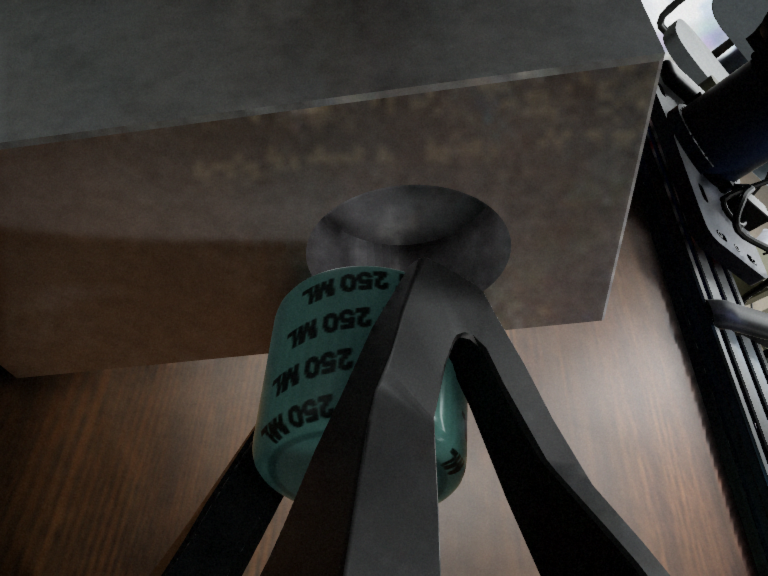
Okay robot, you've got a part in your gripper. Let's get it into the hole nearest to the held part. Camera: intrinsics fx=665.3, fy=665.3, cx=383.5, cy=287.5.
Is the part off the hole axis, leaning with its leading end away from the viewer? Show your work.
If it were straight, the part would be seen about 57° from end-on
It's seen about 50° from end-on
Its back end leans 57 - 50 = 7° toward the viewer, so its leading end points away from the viewer
Final answer: Yes
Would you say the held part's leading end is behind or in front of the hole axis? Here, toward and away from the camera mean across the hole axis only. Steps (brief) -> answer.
Leading end at x=371, y=328, hole at x=408, y=257
Gap along the axis ≈ 6.4 mm
Pushed straight in, it lands at x=371, y=298
Its miss has a component of 38.9 px away from the viewer
Scale that way ≈ 3.46 px/mm
Offset = 38.9 / 3.46 = 11.2 mm
Final answer: Behind
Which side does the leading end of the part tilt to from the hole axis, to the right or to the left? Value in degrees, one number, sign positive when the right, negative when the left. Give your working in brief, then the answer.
Leading end at x=371, y=328
10 mm back along its center line: x=367, y=374
If it were straight, that would be at x=372, y=378
The difference has a component of 5.1 px to the left
At about 6.05 px/mm, that's 5.1 / 6.05 = 0.8 mm
Its back end leans asin(0.8 / 10) = 5° that way, so its leading end points to the right
Final answer: +5
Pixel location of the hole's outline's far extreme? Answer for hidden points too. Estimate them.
x=408, y=314
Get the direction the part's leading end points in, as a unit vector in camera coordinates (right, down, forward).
[0.06, -0.73, 0.68]
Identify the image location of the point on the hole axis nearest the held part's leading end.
x=410, y=288
